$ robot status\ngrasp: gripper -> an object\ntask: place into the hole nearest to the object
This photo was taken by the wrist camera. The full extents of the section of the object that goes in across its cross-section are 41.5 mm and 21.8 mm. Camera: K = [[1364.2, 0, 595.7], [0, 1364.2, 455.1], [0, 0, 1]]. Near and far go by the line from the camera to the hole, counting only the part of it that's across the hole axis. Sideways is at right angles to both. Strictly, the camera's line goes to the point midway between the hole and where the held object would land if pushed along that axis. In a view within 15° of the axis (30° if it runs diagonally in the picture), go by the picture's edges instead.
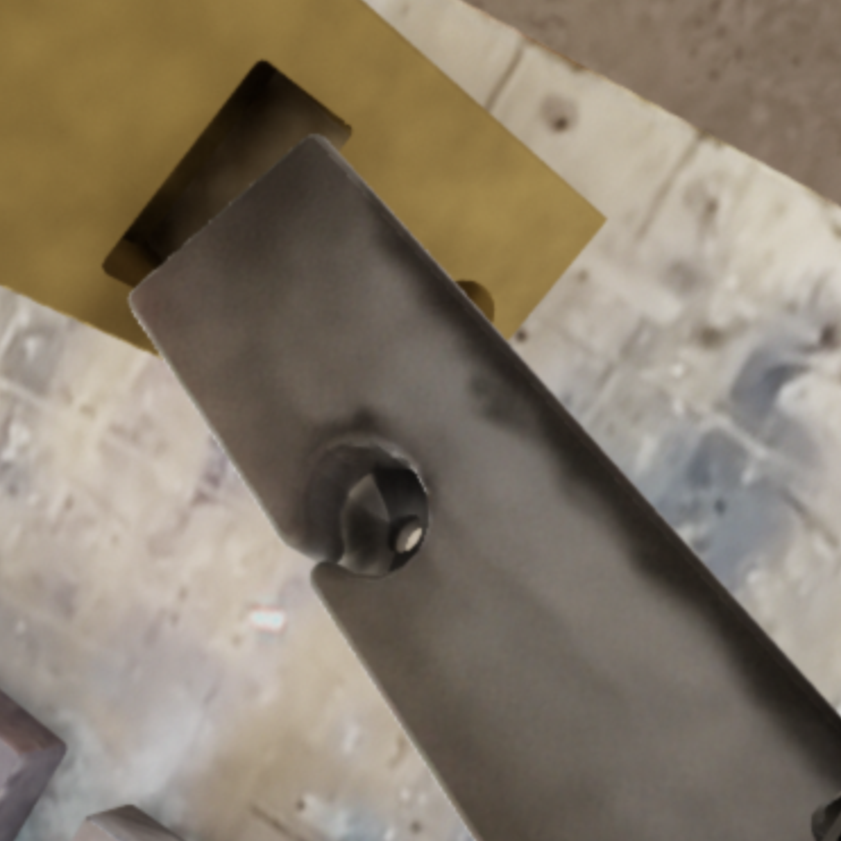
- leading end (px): [251, 245]
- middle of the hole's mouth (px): [230, 197]
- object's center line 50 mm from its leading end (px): [401, 438]
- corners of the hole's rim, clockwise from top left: [260, 56], [356, 129], [203, 323], [96, 269]
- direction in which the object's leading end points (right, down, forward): [-0.57, -0.64, 0.51]
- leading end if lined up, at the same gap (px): [262, 231]
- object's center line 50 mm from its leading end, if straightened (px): [410, 418]
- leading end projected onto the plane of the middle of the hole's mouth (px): [219, 210]
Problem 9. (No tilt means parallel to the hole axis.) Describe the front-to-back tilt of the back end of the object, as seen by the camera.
Leaning away from the camera
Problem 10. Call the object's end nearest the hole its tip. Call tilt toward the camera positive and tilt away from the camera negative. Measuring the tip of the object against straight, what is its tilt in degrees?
+2°
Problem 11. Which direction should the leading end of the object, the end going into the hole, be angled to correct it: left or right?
left
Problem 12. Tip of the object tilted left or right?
Right
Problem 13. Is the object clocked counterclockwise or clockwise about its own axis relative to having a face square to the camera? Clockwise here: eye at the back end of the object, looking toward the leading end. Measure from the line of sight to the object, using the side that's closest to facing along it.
counterclockwise
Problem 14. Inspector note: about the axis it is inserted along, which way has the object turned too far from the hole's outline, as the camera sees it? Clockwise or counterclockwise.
clockwise
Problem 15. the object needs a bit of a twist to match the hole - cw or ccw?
ccw
